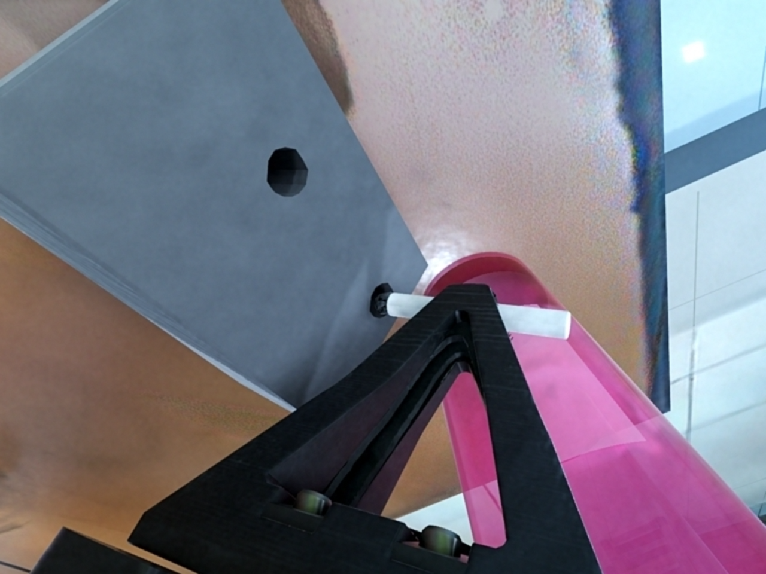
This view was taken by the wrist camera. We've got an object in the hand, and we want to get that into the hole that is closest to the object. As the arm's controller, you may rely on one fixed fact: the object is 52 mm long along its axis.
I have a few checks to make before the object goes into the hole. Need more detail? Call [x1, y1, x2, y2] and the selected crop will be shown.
[310, 260, 430, 380]
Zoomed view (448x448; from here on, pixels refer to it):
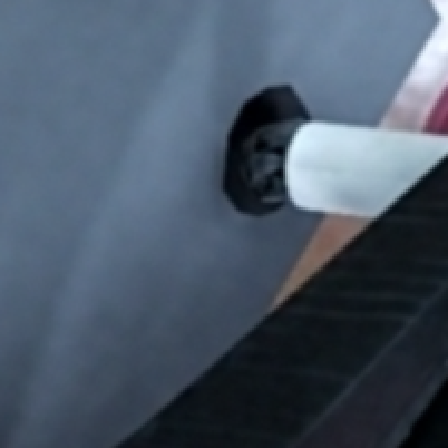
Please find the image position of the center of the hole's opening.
(269, 154)
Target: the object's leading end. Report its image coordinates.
(243, 155)
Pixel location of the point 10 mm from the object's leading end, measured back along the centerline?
(359, 168)
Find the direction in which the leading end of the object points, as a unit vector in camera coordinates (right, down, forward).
[-0.88, -0.09, 0.47]
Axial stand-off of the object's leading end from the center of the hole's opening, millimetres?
1.5 mm
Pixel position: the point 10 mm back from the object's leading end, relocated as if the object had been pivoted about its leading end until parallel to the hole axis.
(344, 180)
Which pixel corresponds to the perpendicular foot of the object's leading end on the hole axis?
(284, 158)
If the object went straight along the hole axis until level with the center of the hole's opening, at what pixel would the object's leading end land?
(228, 151)
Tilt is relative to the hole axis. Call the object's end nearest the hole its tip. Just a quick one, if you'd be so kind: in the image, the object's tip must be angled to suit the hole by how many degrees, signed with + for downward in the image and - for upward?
-7°
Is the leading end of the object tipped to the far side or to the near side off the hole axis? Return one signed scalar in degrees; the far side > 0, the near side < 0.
-10
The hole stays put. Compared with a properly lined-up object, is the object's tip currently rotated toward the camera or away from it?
The tip is rotated 10° toward the camera.
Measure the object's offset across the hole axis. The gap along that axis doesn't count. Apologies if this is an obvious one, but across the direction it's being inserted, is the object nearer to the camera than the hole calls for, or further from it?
nearer
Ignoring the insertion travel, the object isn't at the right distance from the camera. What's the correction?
Move it farther from the camera.
